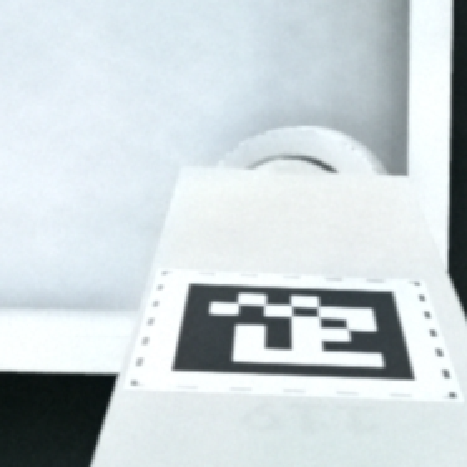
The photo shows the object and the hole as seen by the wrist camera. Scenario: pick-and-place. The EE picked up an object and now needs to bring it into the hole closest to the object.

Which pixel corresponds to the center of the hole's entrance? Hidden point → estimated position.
(290, 228)

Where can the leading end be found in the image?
(288, 219)

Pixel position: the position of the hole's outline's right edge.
(365, 229)

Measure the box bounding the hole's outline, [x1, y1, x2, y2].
[217, 154, 364, 301]

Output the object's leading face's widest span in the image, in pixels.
128 px

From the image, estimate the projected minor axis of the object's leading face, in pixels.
121 px

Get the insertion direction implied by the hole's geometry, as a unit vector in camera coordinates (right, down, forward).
[0.12, -0.16, 0.98]

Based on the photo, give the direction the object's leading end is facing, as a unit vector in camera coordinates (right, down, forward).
[-0.01, -0.37, 0.93]

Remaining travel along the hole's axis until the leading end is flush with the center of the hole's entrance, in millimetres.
Hard to tell from nearly end-on: probably 2 to 21 mm. A look from the side would help.

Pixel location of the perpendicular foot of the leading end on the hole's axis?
(286, 232)

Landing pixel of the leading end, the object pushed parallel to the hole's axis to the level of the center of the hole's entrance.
(292, 216)

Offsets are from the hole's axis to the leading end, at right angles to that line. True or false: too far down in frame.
False

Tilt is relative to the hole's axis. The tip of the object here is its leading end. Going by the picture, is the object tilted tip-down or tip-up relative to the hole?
tip-up

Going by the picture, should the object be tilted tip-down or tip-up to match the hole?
tip-down

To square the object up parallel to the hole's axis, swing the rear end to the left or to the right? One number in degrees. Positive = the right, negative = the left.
-7.5
